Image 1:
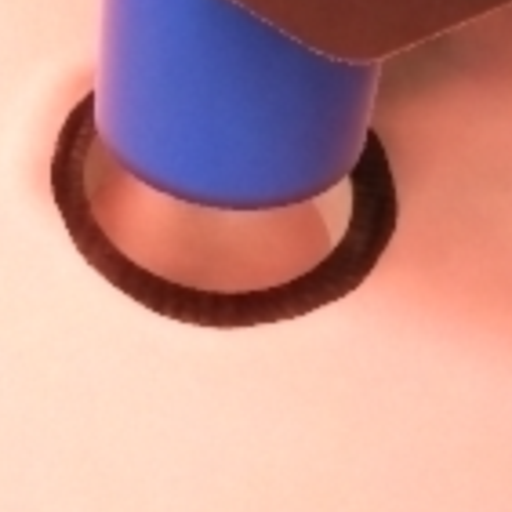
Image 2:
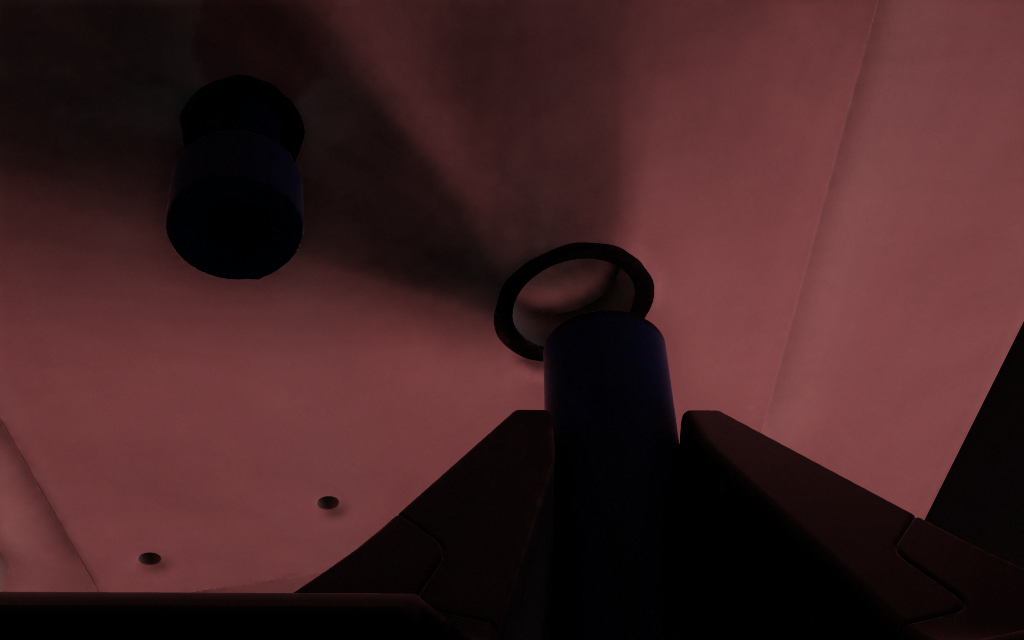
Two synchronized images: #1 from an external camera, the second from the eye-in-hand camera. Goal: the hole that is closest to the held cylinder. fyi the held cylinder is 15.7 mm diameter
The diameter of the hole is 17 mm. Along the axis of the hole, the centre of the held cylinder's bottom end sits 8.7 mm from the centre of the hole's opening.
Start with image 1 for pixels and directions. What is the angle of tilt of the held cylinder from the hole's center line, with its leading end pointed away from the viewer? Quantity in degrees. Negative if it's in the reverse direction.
-10
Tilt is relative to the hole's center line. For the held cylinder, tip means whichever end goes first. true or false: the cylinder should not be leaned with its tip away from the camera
false
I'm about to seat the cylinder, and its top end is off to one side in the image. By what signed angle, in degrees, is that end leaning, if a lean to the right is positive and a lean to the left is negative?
-2°
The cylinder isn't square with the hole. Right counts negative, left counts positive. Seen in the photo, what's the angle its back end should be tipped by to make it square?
-2°
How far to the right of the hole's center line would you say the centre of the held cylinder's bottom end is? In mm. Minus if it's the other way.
0.0
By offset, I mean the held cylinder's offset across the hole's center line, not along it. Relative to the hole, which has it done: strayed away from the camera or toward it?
toward
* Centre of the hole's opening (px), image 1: (217, 178)
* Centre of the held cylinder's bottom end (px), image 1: (227, 121)
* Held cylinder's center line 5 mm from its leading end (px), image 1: (235, 58)
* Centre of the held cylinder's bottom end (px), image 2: (604, 349)
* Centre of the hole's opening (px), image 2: (574, 307)
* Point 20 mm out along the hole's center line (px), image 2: (610, 418)
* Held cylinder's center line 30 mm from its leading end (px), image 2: (620, 557)
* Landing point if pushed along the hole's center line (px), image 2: (588, 304)
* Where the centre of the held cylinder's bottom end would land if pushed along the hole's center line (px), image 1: (211, 202)
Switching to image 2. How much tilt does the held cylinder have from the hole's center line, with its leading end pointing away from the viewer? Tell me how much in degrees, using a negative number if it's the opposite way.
0
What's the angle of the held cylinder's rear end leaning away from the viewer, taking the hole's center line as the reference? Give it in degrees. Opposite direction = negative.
0
